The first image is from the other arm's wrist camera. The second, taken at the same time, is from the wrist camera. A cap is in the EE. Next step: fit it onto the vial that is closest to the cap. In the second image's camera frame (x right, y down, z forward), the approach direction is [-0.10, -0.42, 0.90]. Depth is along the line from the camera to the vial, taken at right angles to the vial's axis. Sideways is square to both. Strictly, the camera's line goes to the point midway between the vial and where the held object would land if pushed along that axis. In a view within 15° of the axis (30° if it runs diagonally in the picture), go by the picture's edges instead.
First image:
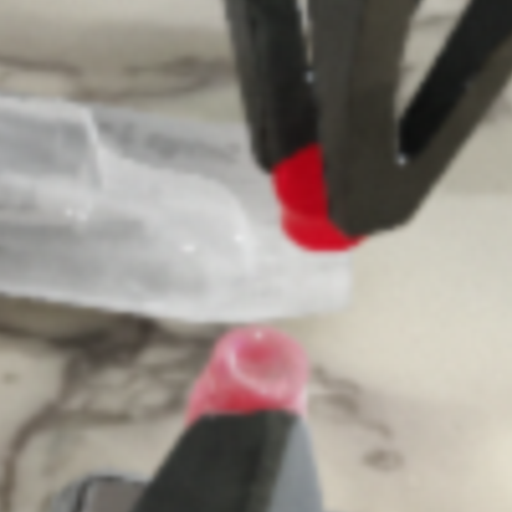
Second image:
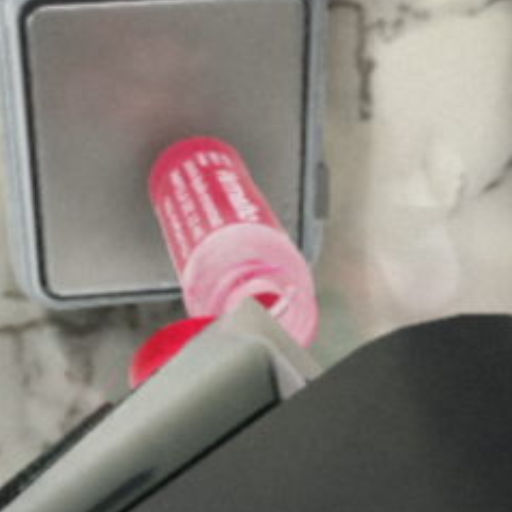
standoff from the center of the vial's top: 19.5 mm
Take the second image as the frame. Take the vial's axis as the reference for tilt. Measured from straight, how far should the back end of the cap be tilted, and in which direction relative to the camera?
13°, toward the camera
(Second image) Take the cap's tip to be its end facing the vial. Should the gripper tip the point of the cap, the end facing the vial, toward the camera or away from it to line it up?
Away from it
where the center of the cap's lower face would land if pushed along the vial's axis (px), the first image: (302, 311)
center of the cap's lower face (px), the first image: (329, 219)
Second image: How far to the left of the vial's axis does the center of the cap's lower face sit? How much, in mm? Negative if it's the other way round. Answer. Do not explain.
10.0
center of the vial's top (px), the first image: (262, 358)
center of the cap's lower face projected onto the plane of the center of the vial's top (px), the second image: (174, 297)
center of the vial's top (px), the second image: (263, 325)
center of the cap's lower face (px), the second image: (196, 367)
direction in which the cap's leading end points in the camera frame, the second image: [-0.15, -0.62, 0.77]
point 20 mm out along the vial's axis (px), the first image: (289, 260)
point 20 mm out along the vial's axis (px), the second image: (298, 399)
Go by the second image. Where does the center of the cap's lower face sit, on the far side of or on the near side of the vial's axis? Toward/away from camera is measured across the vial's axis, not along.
near side
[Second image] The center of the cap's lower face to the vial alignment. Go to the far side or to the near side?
far side
